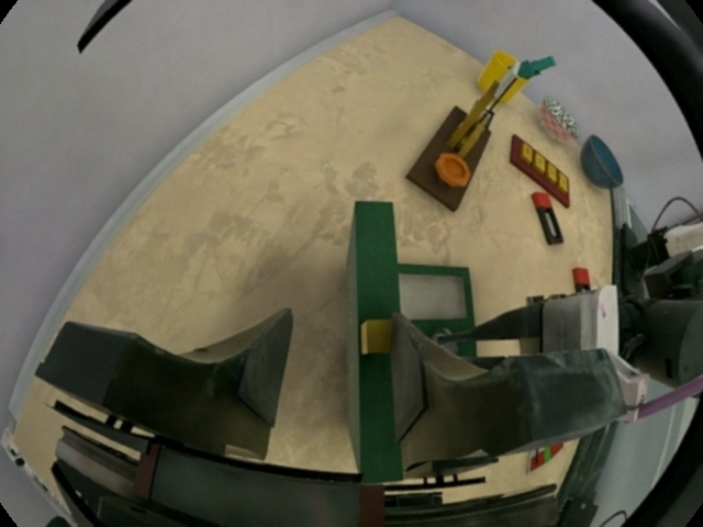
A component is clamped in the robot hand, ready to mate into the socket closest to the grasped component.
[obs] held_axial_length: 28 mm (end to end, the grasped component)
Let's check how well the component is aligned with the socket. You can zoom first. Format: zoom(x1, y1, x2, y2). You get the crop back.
zoom(390, 290, 500, 400)
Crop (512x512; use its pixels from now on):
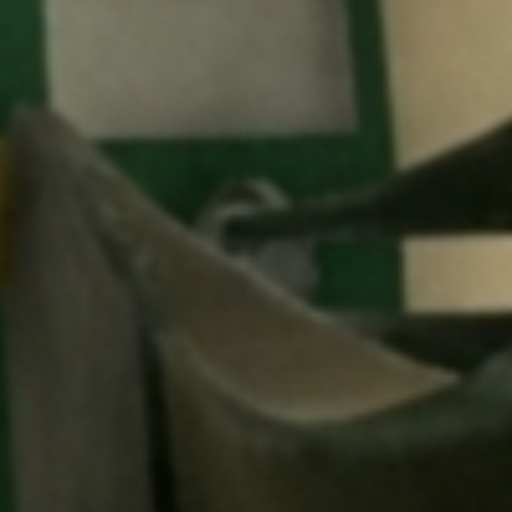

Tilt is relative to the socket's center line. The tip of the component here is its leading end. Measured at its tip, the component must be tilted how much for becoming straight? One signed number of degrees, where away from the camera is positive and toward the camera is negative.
-17°

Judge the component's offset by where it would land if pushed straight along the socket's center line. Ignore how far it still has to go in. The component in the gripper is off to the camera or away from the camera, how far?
To the camera, 8.6 mm.

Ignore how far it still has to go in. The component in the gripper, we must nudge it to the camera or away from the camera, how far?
Away from the camera, 8.6 mm.
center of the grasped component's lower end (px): (247, 261)
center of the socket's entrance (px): (252, 244)
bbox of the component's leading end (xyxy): [190, 203, 303, 320]
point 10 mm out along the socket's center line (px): (275, 241)
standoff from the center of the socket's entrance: 11.6 mm
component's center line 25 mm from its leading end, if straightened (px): (309, 255)
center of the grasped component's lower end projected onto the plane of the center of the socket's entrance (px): (221, 264)
